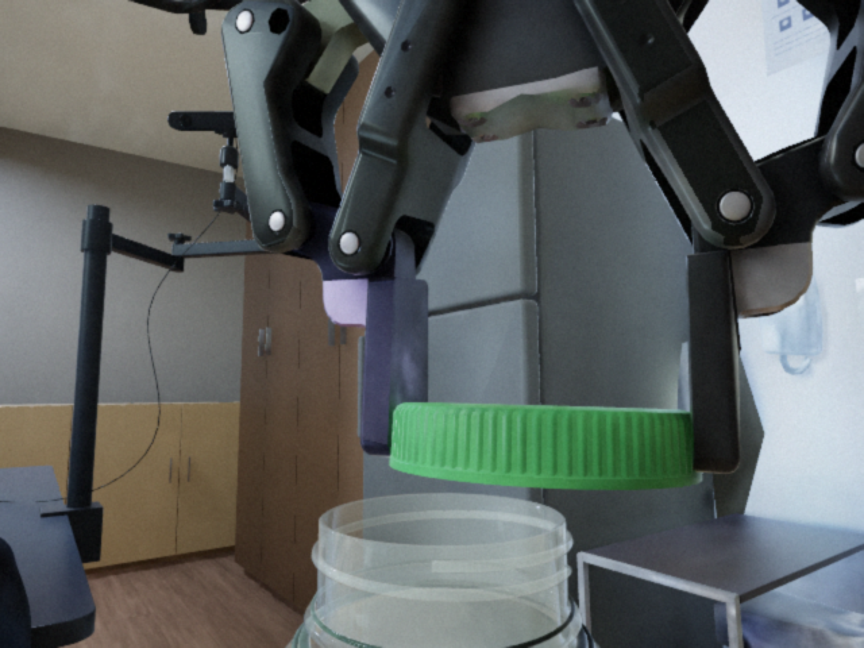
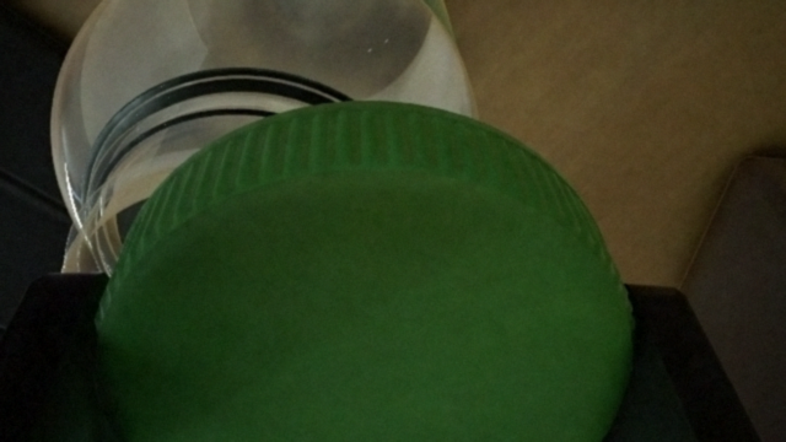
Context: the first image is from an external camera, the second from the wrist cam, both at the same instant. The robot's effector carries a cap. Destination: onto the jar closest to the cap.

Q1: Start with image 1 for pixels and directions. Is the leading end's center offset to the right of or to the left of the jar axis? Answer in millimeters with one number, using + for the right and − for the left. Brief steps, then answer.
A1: Leading end at (538, 468), jar at (441, 514)
Gap along the axis ≈ 8.6 mm
Pushed straight on, it lands at (539, 512)
Its miss has a component of 97.6 px to the right
Scale that way ≈ 5.09 px/mm
Offset = 97.6 / 5.09 = 19.2 mm
Final answer: 19.2
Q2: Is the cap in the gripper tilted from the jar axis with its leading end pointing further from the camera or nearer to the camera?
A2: nearer
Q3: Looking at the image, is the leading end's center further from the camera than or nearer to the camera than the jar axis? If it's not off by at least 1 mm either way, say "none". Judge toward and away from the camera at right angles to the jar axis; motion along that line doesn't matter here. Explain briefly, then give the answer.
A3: Image 1: leading end at (538, 468), jar at (441, 514)
Image 2: leading end at (367, 326), jar at (238, 323)
Let g be the gap along the axis, d the offset away from image 1's camera, and s the offset to the right in image 1
s ≈ 19.2 mm
In image 1 it looks 8.7 mm out along the axis: 0.98 g + 0.2 d - 0.02 s = 8.7
In image 2 it looks -2.4 mm out along the axis: 0.71 g - 0.62 d - 0.35 s = -2.4
Solving: g = 8.7 mm, d = 3.0 mm
Final answer: further
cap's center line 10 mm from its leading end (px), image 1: (538, 417)
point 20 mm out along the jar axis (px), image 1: (441, 411)
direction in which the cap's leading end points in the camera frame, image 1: [-0.03, 0.99, -0.14]
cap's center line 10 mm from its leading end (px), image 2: (369, 387)
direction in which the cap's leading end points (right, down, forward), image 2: [-0.05, -0.55, 0.83]
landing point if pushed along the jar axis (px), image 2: (367, 280)
